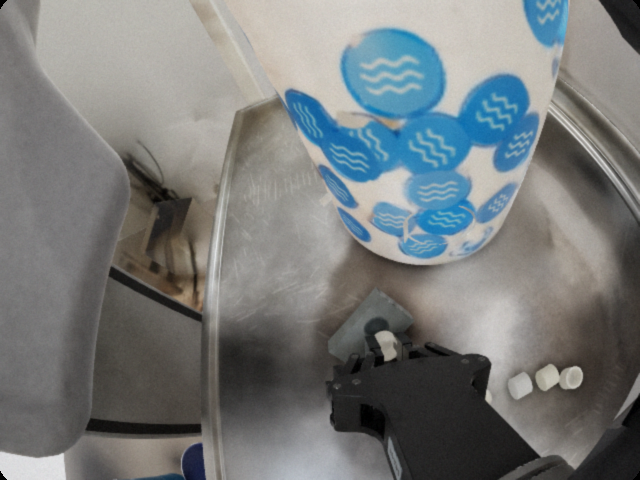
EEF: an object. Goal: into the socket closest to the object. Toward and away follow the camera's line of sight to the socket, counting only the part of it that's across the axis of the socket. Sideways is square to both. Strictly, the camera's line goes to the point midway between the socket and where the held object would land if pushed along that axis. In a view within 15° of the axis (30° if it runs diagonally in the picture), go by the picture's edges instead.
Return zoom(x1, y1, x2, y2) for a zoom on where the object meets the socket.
zoom(330, 290, 430, 390)
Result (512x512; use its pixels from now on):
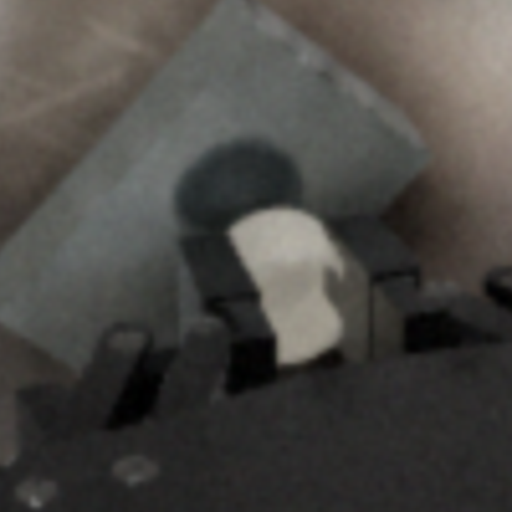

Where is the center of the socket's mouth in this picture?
(239, 199)

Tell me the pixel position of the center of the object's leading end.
(269, 261)

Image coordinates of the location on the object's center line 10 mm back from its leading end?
(286, 294)

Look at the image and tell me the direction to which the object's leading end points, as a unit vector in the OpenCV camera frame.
[-0.03, -0.13, 0.99]

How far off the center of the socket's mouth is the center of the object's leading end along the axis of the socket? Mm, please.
0.6 mm

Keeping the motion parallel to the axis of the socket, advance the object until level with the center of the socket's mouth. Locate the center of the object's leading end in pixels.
(269, 259)

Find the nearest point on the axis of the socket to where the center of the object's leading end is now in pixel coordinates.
(239, 201)

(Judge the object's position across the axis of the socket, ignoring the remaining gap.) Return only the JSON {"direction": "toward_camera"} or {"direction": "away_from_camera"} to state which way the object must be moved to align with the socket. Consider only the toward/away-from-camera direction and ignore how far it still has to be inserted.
{"direction": "toward_camera"}

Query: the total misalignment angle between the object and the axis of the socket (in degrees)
3.1°
